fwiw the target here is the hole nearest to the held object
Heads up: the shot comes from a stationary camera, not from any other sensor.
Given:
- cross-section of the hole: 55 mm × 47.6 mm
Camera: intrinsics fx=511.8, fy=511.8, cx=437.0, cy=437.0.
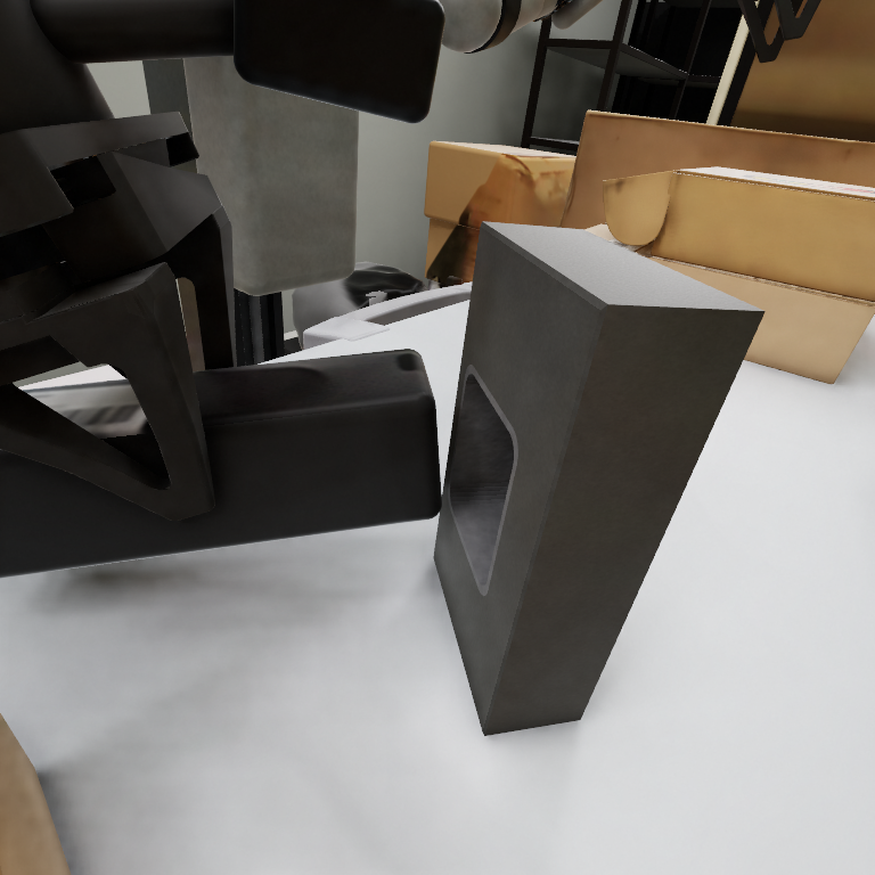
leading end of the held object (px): (431, 430)
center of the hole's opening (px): (475, 477)
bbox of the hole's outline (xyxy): [448, 366, 517, 595]
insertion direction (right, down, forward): [0.97, -0.02, 0.23]
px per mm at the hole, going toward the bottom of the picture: 3.2
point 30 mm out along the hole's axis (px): (381, 481)
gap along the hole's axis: 7.9 mm
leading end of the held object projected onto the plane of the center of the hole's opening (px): (452, 430)
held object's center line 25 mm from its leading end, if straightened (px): (362, 431)
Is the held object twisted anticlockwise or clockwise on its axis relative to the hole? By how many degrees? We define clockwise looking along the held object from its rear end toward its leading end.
0°
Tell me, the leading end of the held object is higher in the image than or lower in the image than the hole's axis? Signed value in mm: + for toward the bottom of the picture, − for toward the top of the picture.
-16.3
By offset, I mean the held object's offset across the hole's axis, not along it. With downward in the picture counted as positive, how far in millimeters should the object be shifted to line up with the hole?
+16.3 mm
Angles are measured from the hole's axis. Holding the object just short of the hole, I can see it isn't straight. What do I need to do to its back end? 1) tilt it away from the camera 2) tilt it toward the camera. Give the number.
2
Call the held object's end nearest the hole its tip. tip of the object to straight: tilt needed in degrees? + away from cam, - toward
+8°
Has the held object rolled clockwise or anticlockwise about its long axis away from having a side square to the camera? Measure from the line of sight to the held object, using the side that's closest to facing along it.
clockwise
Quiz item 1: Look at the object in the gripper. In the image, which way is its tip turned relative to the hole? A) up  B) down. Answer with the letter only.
A
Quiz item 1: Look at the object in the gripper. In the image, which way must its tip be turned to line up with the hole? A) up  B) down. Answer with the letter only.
B
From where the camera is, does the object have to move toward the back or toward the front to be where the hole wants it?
front
